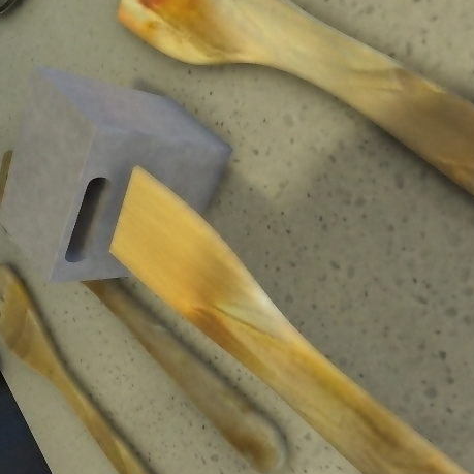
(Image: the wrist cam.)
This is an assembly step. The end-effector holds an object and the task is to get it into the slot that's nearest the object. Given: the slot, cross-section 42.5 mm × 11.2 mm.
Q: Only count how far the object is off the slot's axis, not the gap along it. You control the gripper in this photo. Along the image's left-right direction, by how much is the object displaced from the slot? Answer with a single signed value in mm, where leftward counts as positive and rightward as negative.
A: -14.0 mm
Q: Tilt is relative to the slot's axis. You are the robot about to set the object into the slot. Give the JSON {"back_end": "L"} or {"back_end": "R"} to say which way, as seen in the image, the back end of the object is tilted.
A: {"back_end": "R"}
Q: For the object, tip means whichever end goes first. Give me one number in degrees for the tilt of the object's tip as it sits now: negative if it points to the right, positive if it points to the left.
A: +5°
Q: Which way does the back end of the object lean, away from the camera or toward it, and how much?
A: Toward the camera, 2 degrees.
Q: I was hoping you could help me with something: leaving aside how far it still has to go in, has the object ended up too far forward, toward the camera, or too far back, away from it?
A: forward
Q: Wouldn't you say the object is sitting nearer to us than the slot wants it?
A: Yes
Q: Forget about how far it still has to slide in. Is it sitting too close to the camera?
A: Yes
